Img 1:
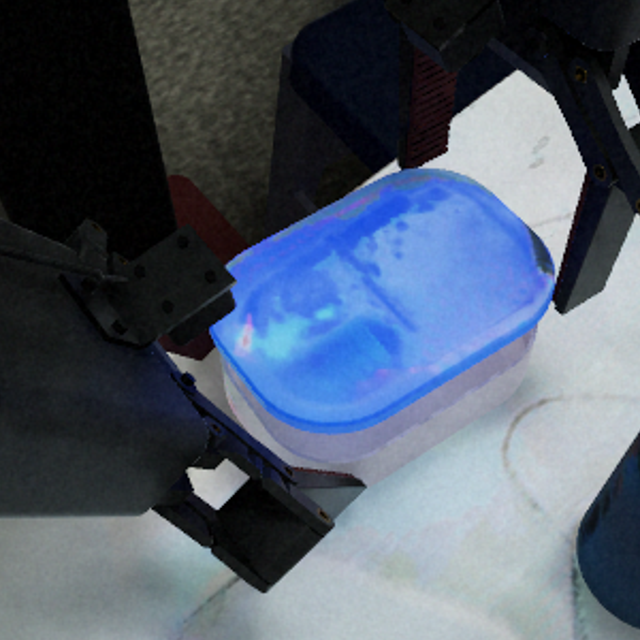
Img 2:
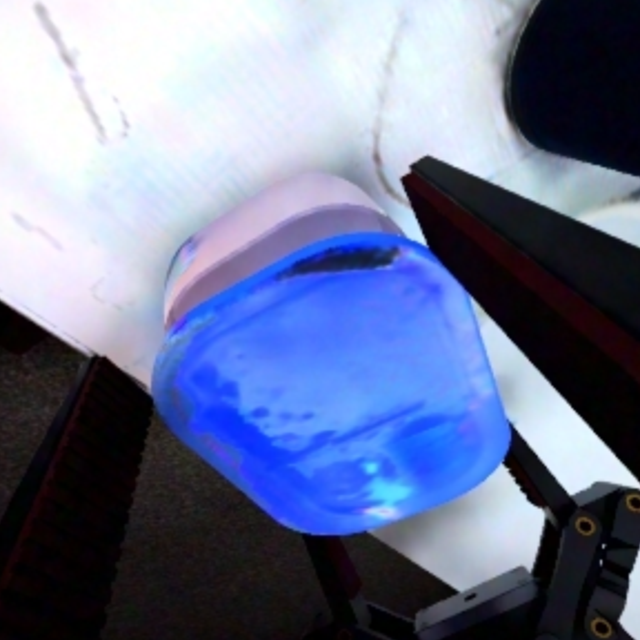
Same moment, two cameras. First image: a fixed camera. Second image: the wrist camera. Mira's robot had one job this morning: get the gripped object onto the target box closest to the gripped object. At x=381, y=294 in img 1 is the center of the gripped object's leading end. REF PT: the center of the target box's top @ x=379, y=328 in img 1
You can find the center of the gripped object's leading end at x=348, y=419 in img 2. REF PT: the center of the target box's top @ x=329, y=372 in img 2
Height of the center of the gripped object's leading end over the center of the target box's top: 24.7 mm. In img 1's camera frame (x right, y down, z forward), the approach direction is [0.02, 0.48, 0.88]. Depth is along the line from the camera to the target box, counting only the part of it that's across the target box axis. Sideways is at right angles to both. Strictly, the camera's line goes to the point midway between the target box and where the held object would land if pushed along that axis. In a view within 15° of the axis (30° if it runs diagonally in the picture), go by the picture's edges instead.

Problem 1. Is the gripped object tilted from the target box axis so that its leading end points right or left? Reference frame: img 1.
Right
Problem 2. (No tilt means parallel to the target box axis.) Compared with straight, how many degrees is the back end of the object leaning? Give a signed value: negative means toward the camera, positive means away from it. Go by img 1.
+5°
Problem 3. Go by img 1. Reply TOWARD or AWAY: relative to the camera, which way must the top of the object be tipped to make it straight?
TOWARD
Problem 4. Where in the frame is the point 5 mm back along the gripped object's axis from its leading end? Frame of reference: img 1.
x=380, y=287
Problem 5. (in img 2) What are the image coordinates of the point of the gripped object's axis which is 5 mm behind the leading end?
x=351, y=430
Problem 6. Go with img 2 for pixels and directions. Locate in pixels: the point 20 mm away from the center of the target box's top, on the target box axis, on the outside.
x=346, y=408
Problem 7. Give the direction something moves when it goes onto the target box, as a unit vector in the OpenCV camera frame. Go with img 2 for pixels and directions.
[-0.19, -0.58, 0.79]
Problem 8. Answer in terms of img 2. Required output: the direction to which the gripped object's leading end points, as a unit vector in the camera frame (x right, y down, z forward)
[-0.10, -0.61, 0.79]
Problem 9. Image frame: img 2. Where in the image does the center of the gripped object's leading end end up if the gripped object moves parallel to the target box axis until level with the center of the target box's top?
x=327, y=372
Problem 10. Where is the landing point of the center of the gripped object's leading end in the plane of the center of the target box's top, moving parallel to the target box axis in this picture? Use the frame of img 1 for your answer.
x=378, y=326
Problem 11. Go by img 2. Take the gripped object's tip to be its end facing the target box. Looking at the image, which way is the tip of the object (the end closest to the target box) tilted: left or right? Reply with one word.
right
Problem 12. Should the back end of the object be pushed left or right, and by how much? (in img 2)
Right, 5°
